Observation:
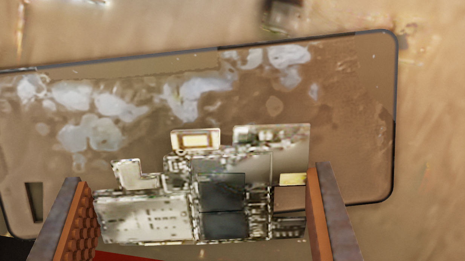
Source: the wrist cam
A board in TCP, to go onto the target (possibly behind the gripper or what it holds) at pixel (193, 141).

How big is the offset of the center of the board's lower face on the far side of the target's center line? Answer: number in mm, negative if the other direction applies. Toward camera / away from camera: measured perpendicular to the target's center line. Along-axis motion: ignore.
0.5
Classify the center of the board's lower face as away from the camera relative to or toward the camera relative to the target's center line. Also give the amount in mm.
away, 0.5 mm
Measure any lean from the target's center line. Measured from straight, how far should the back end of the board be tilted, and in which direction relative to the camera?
18°, toward the camera
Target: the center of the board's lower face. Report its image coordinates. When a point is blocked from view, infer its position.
[199, 189]
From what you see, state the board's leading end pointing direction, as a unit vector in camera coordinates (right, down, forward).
[-0.01, -0.59, 0.81]
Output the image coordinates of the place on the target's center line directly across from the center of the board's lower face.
[187, 186]
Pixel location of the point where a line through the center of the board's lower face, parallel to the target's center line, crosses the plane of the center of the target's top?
[203, 143]
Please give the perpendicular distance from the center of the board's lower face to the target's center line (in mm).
3.9 mm
